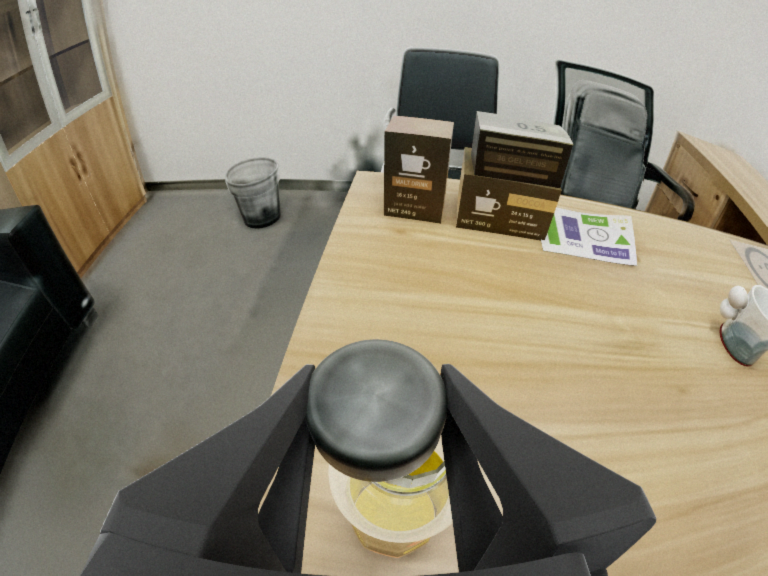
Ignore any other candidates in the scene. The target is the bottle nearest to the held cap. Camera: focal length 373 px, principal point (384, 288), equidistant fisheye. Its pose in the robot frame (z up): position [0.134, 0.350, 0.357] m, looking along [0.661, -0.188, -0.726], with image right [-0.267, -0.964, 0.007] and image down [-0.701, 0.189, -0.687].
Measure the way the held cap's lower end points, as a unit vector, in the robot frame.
[0.01, -0.01, -1.00]
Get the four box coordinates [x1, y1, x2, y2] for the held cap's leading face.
[311, 363, 441, 482]
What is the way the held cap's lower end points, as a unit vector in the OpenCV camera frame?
[0.00, 0.68, 0.73]
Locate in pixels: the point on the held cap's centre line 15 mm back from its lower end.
(375, 399)
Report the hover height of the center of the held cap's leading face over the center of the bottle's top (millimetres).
19.1 mm
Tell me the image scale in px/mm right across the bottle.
2.7
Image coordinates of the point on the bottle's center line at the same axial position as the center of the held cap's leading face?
(415, 411)
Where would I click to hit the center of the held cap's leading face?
(376, 419)
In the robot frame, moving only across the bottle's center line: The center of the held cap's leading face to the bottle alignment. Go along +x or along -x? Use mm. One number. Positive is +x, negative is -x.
-0.8
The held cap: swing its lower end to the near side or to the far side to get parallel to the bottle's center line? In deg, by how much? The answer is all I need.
Near side, 0.7 degrees
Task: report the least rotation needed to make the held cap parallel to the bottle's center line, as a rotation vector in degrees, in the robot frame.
[0, 1, 0]
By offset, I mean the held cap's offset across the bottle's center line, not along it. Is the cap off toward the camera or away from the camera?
toward the camera
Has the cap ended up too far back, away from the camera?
No
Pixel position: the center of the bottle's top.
(411, 432)
